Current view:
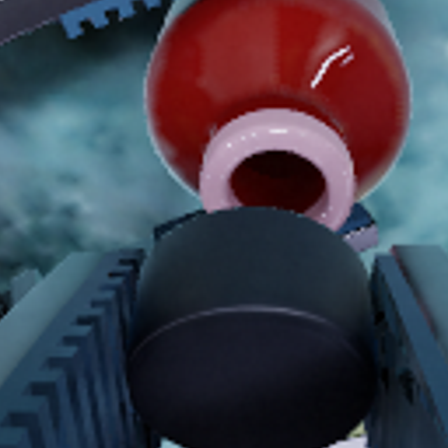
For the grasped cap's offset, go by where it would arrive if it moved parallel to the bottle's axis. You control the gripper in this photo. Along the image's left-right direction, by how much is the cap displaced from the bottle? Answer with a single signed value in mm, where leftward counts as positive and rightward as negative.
+2.3 mm
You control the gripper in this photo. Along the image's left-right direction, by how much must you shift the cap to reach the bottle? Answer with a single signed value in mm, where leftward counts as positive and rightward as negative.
-2.3 mm
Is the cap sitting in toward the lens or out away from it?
in
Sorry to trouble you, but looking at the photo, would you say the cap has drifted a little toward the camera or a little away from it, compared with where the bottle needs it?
toward
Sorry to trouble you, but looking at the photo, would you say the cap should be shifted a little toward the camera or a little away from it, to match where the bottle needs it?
away
